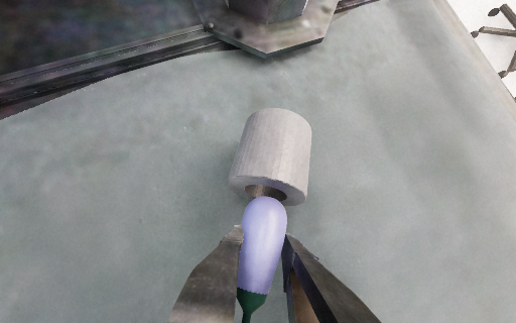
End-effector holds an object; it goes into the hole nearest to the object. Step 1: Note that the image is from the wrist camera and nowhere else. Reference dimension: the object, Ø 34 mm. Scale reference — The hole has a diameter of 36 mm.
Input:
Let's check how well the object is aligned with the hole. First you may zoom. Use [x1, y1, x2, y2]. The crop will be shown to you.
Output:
[160, 113, 370, 323]
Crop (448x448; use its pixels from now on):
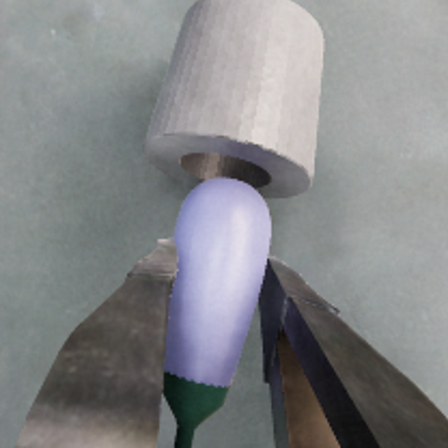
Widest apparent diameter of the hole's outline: 95 px
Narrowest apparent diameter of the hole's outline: 30 px
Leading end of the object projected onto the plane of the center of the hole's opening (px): (232, 175)
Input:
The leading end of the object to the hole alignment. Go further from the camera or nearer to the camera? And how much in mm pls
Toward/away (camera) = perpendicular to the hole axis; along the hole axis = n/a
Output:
Can't tell exactly from this view: somewhere between 9.0 mm nearer and 3.0 mm further. I'd look again from closer, or from another side.
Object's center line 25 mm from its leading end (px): (219, 248)
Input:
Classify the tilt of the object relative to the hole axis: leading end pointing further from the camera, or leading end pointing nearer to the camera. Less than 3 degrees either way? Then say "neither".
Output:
neither
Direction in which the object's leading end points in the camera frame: [0.20, -0.86, 0.47]
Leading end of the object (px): (231, 181)
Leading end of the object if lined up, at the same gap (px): (223, 177)
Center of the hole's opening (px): (224, 171)
